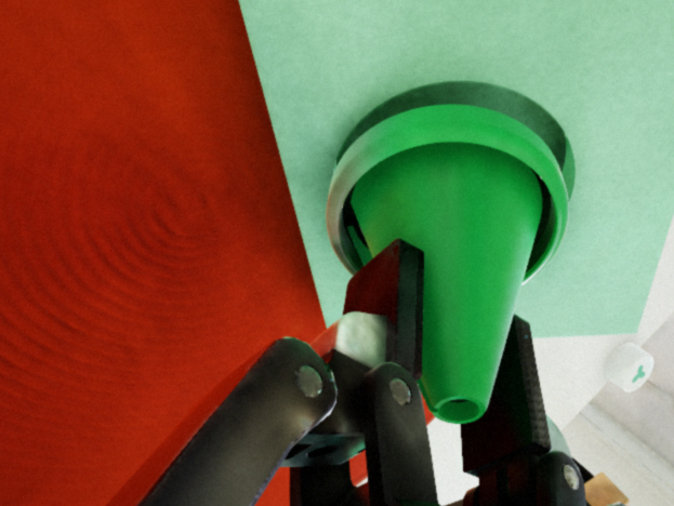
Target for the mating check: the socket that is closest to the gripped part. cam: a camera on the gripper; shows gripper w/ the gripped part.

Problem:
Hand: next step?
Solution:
Shift the gripped part 2.8 mm to the right and 2.6 mm nearer to the camera. Then slide it straight in.
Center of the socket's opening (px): (452, 190)
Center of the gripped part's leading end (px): (445, 207)
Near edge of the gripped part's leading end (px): (434, 104)
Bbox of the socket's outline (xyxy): [333, 80, 574, 273]
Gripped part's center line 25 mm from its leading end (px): (449, 265)
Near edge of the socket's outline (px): (443, 81)
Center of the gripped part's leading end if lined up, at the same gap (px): (453, 199)
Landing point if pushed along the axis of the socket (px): (444, 198)
